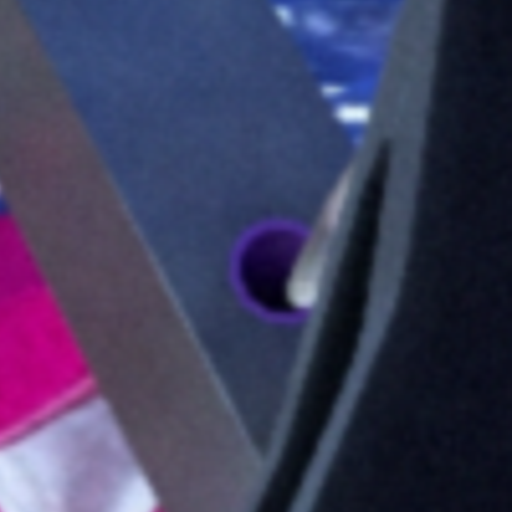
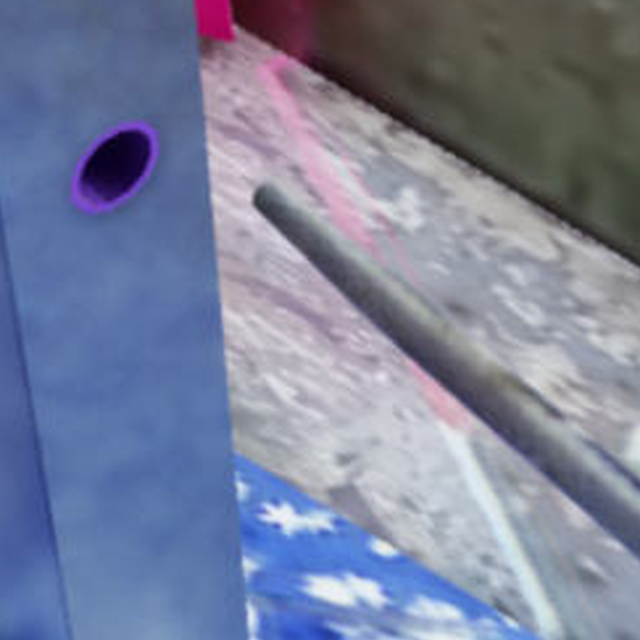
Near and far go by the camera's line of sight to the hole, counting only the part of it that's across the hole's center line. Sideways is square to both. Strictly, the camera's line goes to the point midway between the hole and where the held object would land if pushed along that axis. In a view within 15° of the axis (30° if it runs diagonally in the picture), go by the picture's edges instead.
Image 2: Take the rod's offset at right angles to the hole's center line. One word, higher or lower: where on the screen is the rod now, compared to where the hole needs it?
higher
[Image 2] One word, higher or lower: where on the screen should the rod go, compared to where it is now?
lower
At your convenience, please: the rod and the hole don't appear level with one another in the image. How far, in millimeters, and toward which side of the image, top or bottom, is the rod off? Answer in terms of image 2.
Toward the top, 6.8 mm
